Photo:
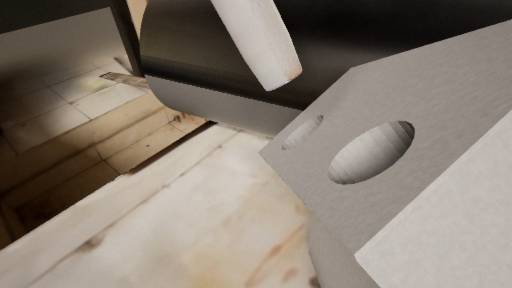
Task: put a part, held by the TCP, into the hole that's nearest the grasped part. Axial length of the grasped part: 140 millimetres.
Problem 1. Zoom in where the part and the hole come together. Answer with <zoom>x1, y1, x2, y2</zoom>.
<zoom>210, 0, 480, 270</zoom>
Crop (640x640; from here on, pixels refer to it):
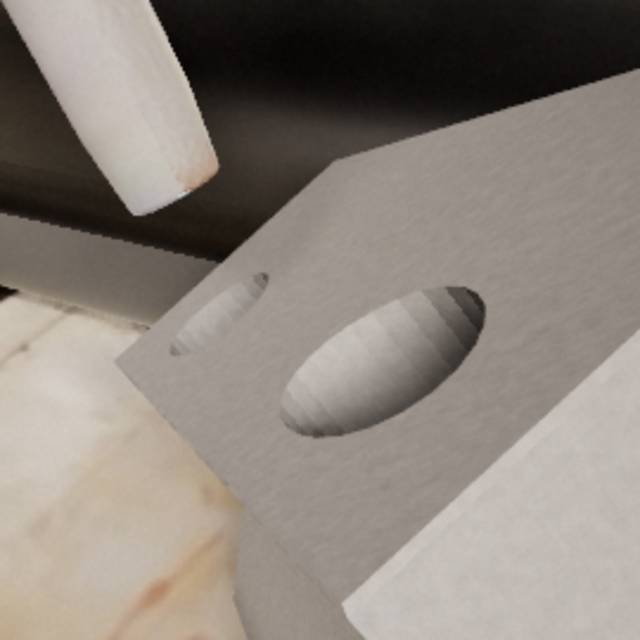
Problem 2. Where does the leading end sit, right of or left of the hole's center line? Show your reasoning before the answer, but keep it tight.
Leading end at (176, 196), hole at (216, 315)
Gap along the axis ≈ 17.6 mm
Pushed straight in, it lands at (260, 298)
Its miss has a component of 45.1 px right
Scale that way ≈ 7.28 px/mm
Offset = 45.1 / 7.28 = 6.2 mm
So: right
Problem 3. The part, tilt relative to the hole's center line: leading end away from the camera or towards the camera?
away
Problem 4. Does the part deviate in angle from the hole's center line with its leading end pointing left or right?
left
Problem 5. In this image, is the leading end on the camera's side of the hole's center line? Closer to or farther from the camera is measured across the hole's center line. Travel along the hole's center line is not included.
yes
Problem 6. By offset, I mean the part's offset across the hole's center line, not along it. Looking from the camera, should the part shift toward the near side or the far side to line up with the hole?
Far side
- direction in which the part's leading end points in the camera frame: [0.50, 0.82, 0.27]
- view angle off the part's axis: 82°
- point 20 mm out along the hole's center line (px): (126, 210)
